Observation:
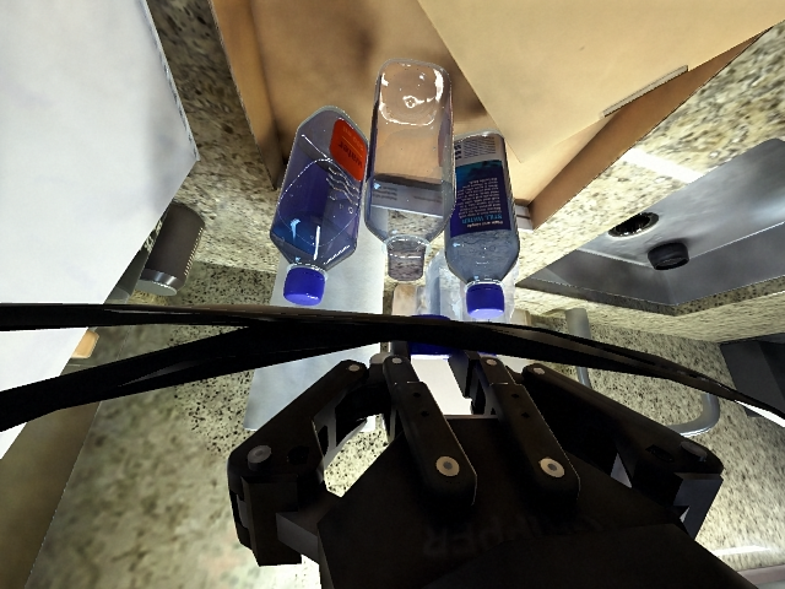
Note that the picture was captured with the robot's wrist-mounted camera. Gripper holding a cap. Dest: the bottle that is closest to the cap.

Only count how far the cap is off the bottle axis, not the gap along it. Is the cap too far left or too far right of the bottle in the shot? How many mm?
Right, 13.3 mm

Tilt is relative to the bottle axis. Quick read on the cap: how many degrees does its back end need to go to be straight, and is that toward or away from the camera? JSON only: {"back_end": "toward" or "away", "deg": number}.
{"back_end": "toward", "deg": 6}

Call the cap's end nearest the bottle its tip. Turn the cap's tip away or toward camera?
away

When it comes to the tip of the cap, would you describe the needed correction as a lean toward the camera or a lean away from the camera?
Away
